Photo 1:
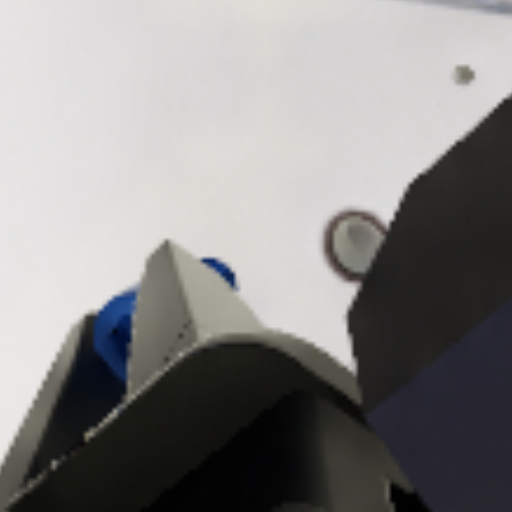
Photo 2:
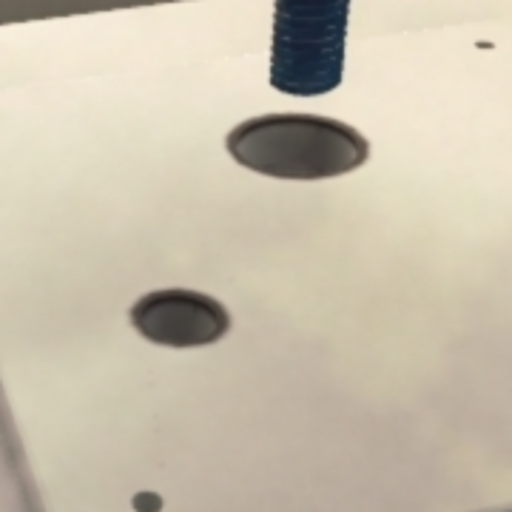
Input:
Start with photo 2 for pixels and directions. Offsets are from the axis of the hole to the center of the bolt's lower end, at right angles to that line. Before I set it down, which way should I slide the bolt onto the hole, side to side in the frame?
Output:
Left
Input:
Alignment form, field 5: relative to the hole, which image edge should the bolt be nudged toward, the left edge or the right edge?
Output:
Left edge
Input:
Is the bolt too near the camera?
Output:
No
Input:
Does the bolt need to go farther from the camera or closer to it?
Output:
Closer to the camera, by 5.3 mm.
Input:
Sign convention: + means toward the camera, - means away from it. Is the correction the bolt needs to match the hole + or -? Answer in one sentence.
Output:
The correction is +.
